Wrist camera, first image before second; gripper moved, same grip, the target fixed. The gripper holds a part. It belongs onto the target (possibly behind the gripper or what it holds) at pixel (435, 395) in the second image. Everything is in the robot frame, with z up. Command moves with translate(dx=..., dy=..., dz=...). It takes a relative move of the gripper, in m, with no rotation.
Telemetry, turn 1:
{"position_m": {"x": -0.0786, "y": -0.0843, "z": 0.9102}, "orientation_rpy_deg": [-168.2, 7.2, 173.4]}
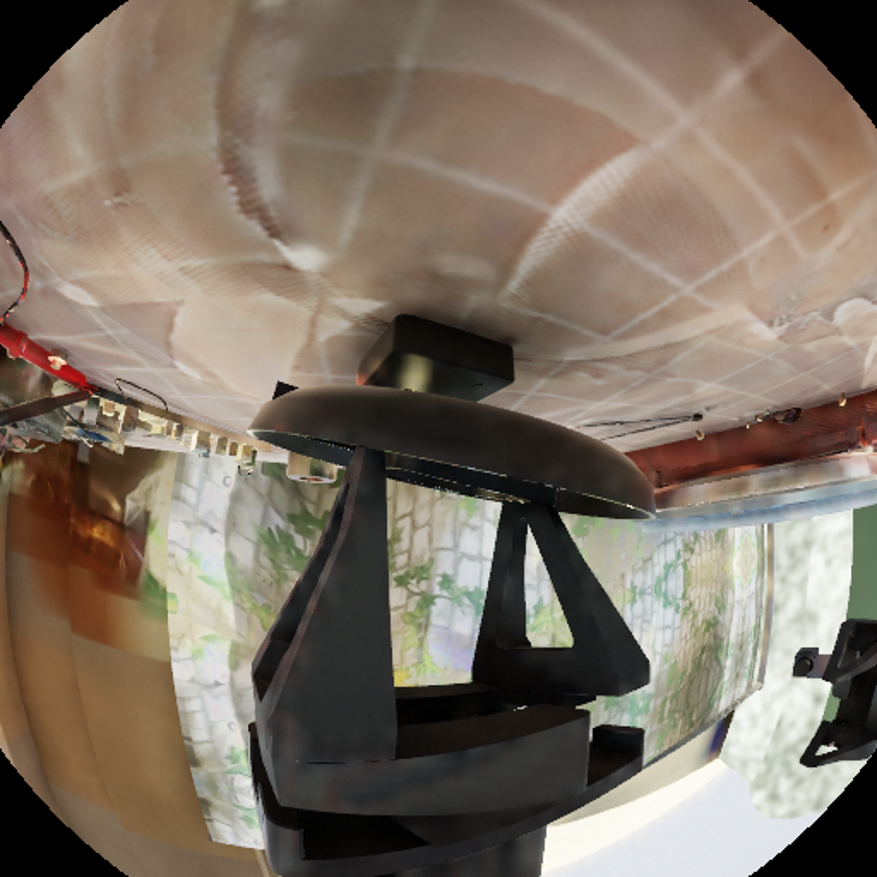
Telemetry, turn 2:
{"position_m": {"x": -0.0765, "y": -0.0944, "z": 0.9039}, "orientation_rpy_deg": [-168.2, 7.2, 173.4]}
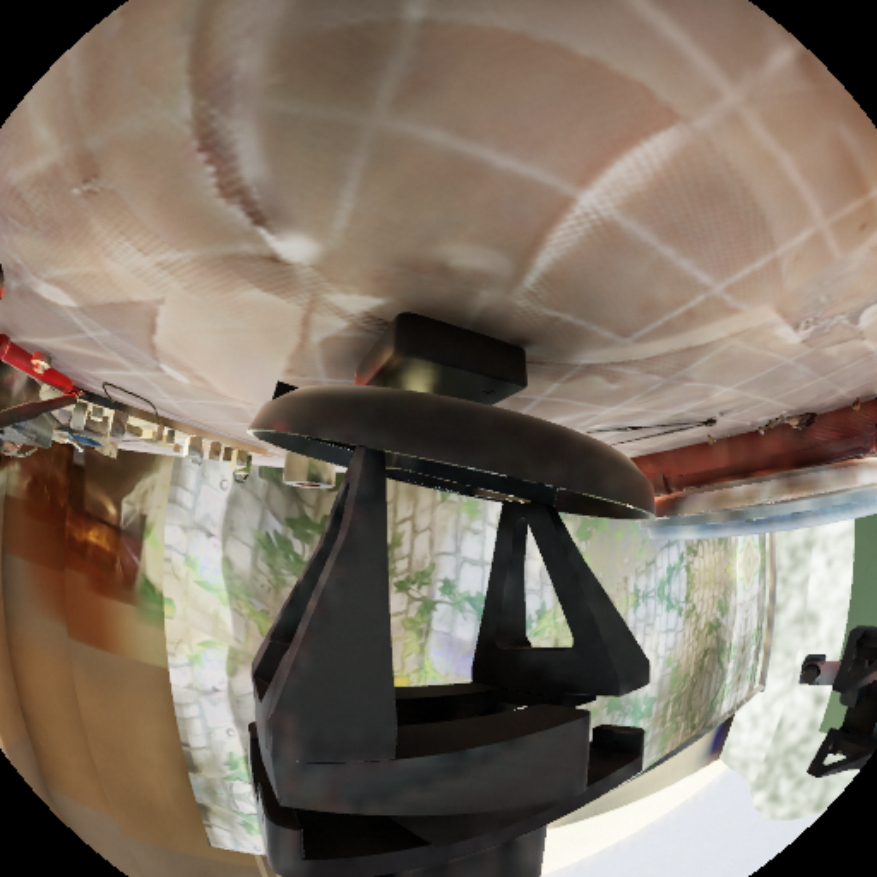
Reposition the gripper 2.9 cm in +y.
translate(dx=0.0000, dy=0.0290, dz=0.0000)
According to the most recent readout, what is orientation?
[-168.2, 7.2, 173.4]
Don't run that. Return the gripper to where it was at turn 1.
translate(dx=-0.0021, dy=0.0101, dz=0.0063)
